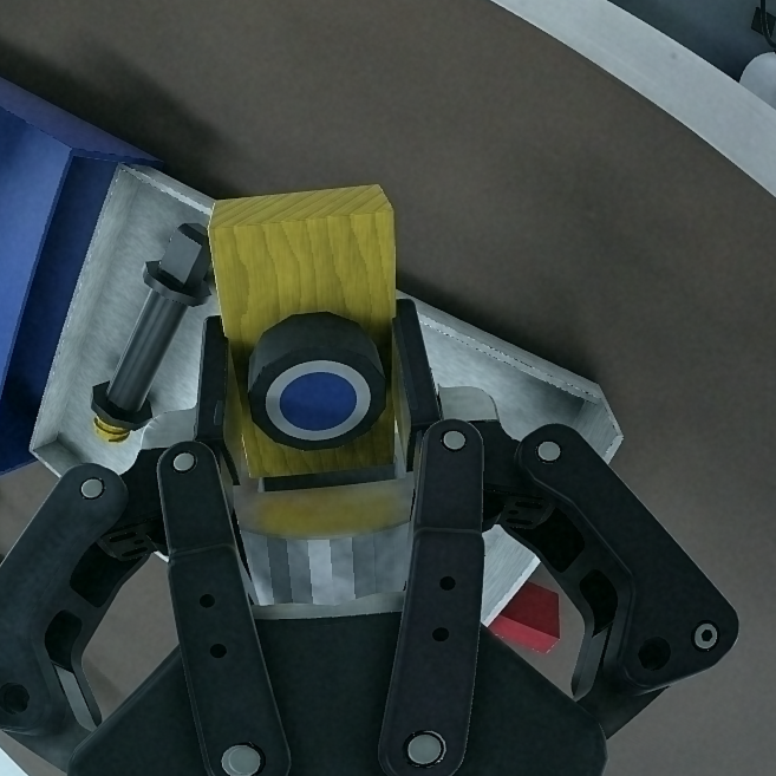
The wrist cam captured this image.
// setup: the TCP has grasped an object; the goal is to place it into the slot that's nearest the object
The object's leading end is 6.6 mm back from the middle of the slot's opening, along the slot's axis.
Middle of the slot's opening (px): [330, 473]
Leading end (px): [320, 451]
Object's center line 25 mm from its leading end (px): [314, 385]
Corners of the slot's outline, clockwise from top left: [261, 467], [395, 454], [406, 477], [257, 492]
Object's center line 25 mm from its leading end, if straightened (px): [313, 369]
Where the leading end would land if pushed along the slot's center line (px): [321, 471]
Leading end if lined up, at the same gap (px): [328, 453]
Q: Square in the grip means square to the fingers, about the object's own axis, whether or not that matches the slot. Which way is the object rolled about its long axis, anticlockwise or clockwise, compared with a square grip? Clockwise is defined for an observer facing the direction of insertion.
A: Anticlockwise
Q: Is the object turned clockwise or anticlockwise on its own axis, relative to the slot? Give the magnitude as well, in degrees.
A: 0°
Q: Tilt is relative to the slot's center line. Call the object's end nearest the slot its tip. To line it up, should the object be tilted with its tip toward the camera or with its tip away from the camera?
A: Tilt it 24° with its tip toward the camera.
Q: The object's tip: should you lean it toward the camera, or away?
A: toward
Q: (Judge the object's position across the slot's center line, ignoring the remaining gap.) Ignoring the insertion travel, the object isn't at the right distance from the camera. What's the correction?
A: Bring it closer to the camera.
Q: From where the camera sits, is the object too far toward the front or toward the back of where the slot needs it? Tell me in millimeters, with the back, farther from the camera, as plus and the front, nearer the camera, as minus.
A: +2 mm
